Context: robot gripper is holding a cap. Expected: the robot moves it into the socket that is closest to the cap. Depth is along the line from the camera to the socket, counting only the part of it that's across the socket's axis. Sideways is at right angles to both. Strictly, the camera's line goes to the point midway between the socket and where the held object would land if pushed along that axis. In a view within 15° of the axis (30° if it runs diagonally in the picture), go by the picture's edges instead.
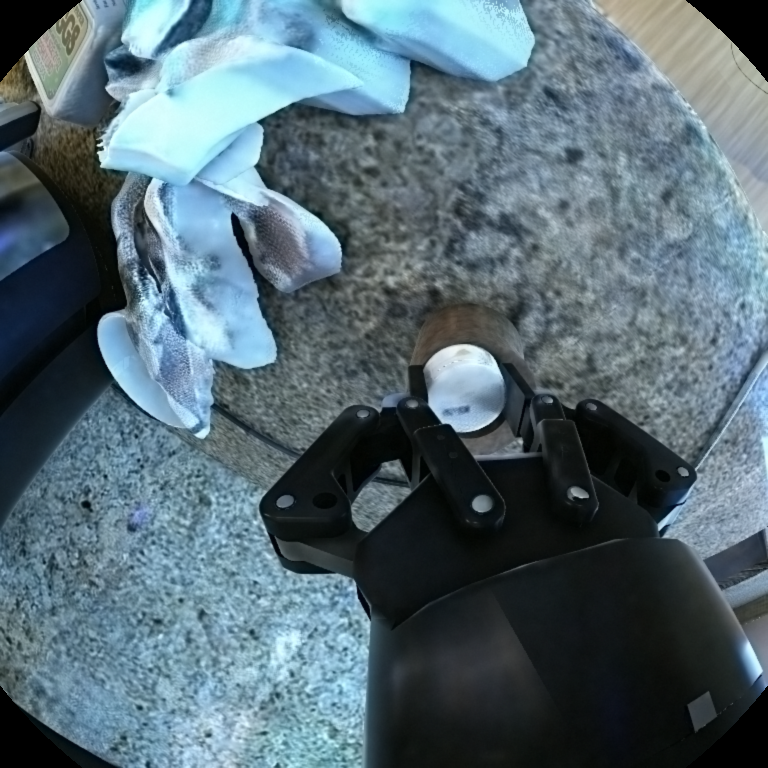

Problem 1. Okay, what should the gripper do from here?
Tilt the cap's tail end 6 degrees to the near side, pivoting on its leading end. Shift the cap 2.5 mm right and 19.5 mm to the far side. Then slide it straight in.
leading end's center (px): [460, 379]
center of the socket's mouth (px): [473, 406]
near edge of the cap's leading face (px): [450, 345]
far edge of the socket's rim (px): [481, 436]
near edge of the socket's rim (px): [463, 372]
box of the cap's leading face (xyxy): [420, 343, 498, 411]
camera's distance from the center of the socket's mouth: 18.6 cm
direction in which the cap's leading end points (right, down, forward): [0.03, -0.55, 0.84]
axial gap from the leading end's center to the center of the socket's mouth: 2.6 mm
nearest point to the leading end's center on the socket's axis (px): [473, 408]
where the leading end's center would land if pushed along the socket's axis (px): [459, 377]
